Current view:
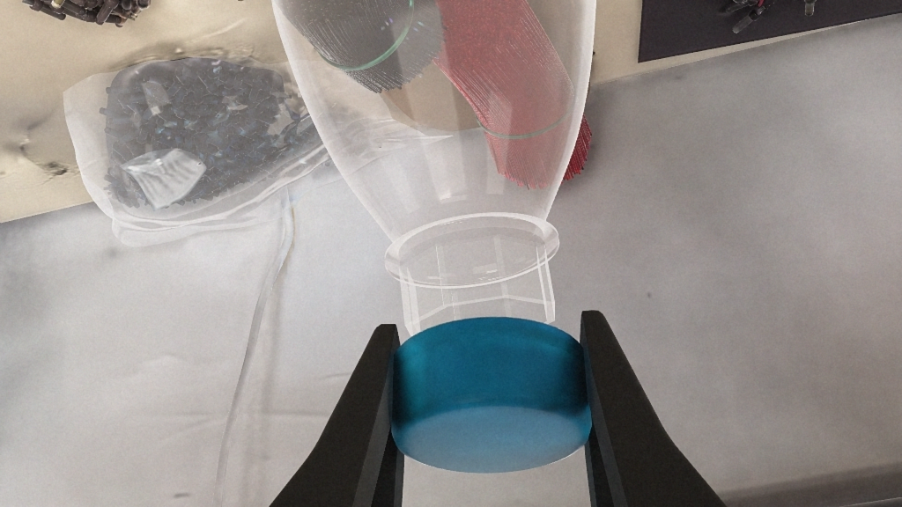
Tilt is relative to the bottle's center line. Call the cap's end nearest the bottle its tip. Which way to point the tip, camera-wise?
Toward the camera.
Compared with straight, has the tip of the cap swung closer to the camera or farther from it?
farther
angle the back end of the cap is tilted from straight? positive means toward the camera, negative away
+11°
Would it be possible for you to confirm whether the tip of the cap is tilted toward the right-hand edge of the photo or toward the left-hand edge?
It is tilted toward the right-hand edge.
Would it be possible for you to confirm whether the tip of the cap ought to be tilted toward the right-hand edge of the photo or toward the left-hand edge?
It ought to be tilted toward the left-hand edge.
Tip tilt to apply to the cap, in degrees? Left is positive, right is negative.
+5°
